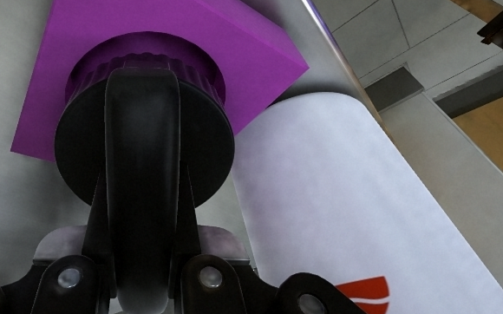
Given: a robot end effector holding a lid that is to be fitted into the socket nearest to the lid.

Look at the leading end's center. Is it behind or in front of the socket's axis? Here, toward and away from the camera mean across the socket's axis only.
Behind
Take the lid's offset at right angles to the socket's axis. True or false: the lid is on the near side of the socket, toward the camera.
False
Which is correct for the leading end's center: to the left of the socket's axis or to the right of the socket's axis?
Left
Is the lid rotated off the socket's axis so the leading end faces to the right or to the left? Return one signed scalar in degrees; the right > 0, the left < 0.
3
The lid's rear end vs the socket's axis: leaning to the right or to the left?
Left
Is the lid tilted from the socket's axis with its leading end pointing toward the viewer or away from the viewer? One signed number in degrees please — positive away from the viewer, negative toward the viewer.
15
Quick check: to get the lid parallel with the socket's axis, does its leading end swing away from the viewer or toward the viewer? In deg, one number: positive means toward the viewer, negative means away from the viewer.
15
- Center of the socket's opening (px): [146, 107]
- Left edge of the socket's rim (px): [67, 112]
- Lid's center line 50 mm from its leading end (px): [143, 218]
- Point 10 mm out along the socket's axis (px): [147, 123]
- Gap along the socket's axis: 10 mm
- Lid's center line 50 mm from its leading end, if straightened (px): [153, 241]
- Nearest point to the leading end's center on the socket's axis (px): [147, 123]
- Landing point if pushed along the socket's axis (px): [145, 116]
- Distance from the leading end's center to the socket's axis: 6 mm
